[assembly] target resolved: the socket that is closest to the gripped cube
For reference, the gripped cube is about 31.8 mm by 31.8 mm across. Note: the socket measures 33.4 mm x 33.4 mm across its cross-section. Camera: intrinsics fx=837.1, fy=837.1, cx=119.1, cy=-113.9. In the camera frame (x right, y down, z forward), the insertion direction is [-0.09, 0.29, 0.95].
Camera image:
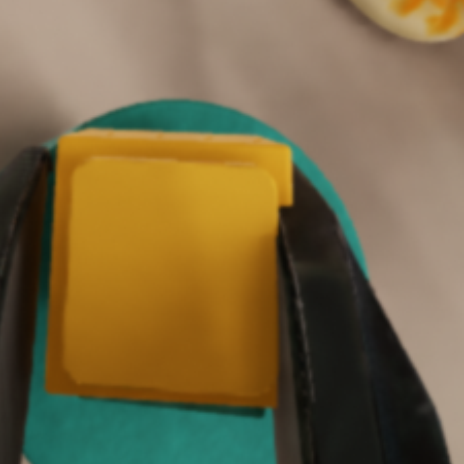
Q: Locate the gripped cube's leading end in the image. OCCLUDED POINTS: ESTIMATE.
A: (170, 226)
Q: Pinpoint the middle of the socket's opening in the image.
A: (180, 303)
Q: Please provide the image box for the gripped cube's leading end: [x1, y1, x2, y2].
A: [75, 128, 262, 331]
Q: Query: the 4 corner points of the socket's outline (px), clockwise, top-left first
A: (100, 194), (276, 216), (264, 418), (76, 398)
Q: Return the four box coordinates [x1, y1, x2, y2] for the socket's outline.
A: [76, 194, 276, 418]
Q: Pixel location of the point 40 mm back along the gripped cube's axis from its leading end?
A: (171, 269)
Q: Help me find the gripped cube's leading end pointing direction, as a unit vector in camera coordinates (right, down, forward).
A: [0.06, 0.25, 0.97]
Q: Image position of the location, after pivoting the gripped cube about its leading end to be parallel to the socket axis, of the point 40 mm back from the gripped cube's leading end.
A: (215, 257)
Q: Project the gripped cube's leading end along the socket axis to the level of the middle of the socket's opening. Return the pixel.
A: (163, 222)
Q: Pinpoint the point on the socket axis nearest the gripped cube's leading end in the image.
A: (187, 312)
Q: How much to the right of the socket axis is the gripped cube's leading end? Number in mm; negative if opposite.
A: -2.7
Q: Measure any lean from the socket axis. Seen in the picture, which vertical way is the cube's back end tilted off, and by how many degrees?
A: Down, 2°
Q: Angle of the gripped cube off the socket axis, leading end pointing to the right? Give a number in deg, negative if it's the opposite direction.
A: 8
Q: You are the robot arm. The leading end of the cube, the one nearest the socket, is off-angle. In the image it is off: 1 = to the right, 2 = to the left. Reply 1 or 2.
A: 1
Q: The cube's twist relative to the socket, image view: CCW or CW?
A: CCW
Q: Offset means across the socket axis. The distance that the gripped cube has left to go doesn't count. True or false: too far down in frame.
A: False
